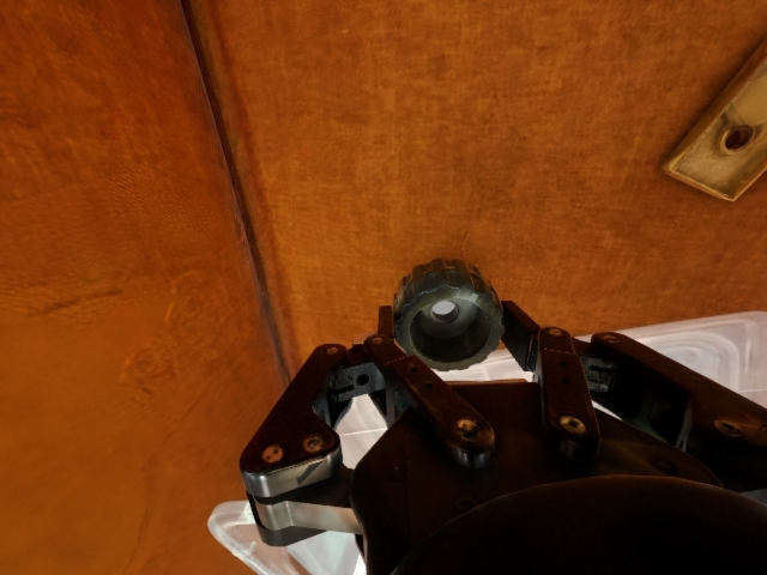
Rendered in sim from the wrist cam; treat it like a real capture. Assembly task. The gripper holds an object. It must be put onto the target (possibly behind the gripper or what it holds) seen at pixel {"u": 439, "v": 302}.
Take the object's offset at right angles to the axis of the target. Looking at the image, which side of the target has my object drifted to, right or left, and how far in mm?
Right, 2 mm

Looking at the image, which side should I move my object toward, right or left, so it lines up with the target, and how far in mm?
Left, 2 mm
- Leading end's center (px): (442, 303)
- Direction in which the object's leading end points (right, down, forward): [0.07, -0.48, 0.88]
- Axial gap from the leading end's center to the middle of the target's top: 2 mm
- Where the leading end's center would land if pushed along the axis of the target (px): (442, 301)
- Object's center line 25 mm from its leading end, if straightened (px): (444, 327)
